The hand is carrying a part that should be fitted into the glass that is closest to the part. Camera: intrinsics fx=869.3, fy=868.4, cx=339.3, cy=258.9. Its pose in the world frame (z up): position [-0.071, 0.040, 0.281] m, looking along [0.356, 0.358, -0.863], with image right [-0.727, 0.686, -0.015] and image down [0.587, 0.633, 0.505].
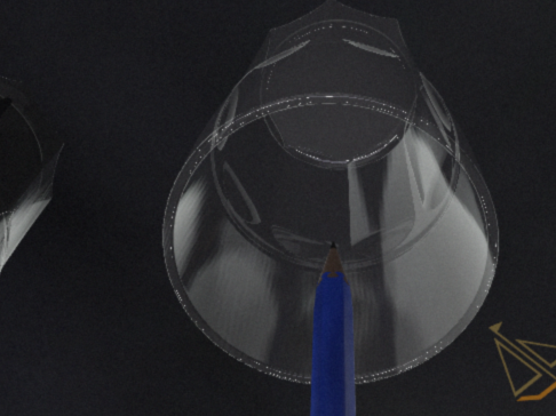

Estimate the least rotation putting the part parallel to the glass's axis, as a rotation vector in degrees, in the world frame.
[6, -4, 0]
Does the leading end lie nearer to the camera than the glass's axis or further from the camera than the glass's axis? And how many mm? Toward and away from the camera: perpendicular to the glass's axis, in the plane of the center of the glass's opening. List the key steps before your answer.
Leading end at (333, 242), glass at (330, 254)
Gap along the axis ≈ 4.2 mm
Pushed straight in, it lands at (333, 233)
Its miss has a component of 21.6 px nearer to the camera
Scale that way ≈ 3.78 px/mm
Offset = 21.6 / 3.78 = 5.7 mm
=> Nearer, 5.7 mm
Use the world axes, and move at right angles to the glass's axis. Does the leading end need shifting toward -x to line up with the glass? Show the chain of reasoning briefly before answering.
Move to the right ≈ -0.6 mm, along [-0.70, 0.72, 0.00]
Move further from the camera ≈ 5.7 mm, along [0.72, 0.70, 0.00]
x: -0.6 × -0.7 + 5.7 × 0.72 = 4.5 mm
=> No
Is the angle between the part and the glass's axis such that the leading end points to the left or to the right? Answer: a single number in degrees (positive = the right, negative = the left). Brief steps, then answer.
Leading end at (333, 242)
50 mm back along its center line: (333, 405)
If it were straight, that would be at (327, 381)
The difference has a component of 7.0 px to the right
At about 5.66 px/mm, that's 7.0 / 5.66 = 1.2 mm
Its tail end leans asin(1.2 / 50) = 1° that way, so its leading end points to the left
=> -1
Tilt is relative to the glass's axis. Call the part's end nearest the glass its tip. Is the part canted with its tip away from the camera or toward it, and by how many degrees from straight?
Tip toward the camera, 6°
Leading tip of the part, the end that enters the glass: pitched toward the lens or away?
Toward the lens
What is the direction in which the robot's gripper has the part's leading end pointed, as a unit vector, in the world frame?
[-0.06, -0.10, -0.99]
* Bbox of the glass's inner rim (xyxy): [173, 105, 488, 380]
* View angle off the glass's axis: 30 degrees
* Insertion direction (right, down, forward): [0.02, -0.50, 0.86]
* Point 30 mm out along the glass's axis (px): (326, 328)
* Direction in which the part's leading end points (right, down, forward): [0.00, -0.60, 0.80]
